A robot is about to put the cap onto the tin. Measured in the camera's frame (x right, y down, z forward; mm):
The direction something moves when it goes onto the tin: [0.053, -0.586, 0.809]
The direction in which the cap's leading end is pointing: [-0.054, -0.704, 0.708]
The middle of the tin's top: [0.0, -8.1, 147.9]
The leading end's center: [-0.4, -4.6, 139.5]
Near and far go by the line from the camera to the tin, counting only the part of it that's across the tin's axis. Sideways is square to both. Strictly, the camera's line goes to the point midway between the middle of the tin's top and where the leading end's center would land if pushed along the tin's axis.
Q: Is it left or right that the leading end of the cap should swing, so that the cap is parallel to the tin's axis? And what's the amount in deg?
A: Right, 7°

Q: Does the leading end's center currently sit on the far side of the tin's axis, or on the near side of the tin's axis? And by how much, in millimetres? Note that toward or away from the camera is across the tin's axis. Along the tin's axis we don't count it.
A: Near side, 2.1 mm

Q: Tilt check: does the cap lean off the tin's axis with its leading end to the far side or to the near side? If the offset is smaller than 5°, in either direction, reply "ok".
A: Near side
